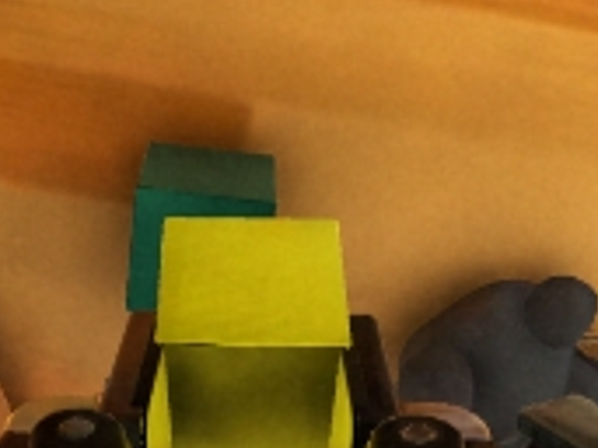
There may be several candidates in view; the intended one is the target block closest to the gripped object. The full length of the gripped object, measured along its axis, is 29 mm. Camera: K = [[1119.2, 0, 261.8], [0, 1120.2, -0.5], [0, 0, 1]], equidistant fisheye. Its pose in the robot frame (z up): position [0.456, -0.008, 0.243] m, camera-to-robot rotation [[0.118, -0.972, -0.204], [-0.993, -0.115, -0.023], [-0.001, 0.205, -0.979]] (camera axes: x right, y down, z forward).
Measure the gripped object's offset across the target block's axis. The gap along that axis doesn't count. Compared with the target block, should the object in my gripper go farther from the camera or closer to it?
It should go farther from the camera.

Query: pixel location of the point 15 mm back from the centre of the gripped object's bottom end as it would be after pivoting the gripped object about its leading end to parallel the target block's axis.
(248, 319)

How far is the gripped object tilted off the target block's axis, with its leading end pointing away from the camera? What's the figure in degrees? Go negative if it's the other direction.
-18

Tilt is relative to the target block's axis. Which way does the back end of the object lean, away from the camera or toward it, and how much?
Away from the camera, 18 degrees.

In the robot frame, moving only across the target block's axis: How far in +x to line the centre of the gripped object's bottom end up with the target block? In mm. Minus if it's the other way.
-14.5

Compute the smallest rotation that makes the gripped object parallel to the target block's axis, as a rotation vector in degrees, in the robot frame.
[-3, 17, 0]

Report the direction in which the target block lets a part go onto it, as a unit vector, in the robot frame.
[0.00, 0.00, -1.00]

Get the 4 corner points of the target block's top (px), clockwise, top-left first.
(134, 185), (278, 202), (261, 328), (124, 312)

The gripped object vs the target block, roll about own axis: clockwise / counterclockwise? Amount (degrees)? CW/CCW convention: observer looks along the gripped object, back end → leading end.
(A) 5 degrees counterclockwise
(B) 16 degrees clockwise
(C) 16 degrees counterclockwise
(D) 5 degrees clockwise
A

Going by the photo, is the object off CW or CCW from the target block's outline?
It's off 5° CCW.

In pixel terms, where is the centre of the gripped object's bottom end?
(249, 278)

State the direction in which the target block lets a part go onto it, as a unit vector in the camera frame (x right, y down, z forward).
[0.00, -0.21, 0.98]

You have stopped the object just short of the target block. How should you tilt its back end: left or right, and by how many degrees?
Left, 3°

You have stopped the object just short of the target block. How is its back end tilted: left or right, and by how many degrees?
Right, 3°

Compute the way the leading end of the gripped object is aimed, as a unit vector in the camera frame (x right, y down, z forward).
[-0.02, -0.49, 0.87]

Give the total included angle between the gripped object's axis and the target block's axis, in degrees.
18 degrees
